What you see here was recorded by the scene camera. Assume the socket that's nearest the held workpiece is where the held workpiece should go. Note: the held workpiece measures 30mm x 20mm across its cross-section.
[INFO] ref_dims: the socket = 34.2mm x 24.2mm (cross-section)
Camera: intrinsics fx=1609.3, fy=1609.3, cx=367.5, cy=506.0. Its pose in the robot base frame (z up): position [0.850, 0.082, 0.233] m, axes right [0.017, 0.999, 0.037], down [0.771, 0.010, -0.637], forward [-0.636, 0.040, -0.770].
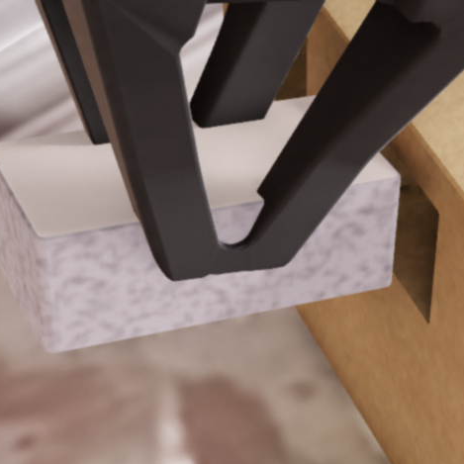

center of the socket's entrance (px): [389, 207]
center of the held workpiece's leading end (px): [359, 188]
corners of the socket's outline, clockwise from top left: [349, 89], [439, 212], [429, 325], [345, 202]
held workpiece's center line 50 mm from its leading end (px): [64, 239]
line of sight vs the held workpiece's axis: 67°
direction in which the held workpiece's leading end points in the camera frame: [0.90, -0.23, 0.36]
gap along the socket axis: 5.5 mm
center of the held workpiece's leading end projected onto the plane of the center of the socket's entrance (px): [389, 180]
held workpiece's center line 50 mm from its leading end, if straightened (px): [67, 266]

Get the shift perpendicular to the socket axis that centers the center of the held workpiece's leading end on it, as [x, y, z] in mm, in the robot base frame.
[0.5, 0.2, -5.3]

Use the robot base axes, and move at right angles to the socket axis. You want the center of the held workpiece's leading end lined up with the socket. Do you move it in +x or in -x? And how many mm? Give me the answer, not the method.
+x, 0.5 mm

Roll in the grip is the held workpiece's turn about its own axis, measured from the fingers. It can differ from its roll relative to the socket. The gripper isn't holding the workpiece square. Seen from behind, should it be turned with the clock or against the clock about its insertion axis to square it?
It should be turned with the clock.

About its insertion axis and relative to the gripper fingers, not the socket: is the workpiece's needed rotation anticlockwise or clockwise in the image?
clockwise

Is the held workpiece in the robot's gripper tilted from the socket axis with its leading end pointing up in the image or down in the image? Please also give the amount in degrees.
down, 5°

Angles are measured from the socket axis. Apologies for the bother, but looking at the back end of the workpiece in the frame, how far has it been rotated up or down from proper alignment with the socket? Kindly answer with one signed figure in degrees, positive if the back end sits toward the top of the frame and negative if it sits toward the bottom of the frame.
+5°

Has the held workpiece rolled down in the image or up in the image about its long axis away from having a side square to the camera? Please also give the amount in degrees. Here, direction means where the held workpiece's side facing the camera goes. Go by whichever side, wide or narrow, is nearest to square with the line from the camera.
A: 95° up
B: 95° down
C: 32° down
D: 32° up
C

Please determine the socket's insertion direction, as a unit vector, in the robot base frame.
[-0.40, 0.92, 0.00]

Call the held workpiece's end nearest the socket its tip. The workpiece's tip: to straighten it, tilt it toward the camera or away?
Toward, by 3°.

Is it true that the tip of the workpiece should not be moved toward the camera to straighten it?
No

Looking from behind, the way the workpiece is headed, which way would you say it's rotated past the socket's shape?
Counterclockwise.

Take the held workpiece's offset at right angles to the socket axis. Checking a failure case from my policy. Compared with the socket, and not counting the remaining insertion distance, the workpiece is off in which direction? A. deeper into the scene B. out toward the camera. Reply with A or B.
B

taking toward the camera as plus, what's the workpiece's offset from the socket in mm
+3.2 mm
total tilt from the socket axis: 6°
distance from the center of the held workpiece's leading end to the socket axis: 5.4 mm
